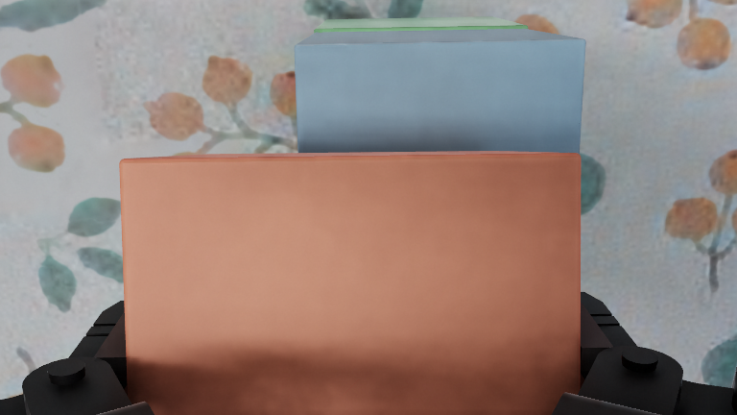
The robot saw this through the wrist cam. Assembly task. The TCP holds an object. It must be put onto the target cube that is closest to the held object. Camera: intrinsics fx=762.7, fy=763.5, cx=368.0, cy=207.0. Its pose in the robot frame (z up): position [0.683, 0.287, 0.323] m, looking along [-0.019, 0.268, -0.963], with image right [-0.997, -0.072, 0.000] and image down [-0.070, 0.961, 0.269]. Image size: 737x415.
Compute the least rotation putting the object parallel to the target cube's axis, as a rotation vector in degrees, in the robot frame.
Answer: [-12, 1, 0]
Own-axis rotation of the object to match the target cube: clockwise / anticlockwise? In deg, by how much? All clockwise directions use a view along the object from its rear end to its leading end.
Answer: 0 degrees
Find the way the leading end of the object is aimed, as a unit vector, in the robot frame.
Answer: [0.01, 0.20, -0.98]
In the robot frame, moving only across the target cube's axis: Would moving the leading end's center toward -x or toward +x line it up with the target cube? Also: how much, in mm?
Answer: -x, 19.1 mm
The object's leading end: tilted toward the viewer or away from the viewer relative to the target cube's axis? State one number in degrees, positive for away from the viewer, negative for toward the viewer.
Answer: +11
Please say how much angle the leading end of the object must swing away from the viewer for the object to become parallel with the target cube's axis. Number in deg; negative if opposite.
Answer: -11
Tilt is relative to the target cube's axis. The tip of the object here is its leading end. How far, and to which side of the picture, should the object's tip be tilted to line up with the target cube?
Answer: 3° to the right
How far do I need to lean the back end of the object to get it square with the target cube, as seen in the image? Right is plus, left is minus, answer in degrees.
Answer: -3°
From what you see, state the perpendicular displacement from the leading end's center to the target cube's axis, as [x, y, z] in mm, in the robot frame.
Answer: [-19.1, -26.5, 0.0]
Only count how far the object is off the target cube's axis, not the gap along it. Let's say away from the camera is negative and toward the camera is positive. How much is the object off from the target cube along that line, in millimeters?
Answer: -22.4 mm
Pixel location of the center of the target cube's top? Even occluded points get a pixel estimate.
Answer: [438, 185]
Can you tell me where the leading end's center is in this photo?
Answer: [354, 296]
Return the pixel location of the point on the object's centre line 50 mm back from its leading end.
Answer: [356, 348]
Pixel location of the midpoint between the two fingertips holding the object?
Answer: [354, 316]
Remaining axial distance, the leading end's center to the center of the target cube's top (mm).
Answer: Hard to tell from nearly end-on: about 6 to 26 mm. A look from the side would help.
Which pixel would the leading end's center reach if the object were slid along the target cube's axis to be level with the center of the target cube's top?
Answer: [355, 280]
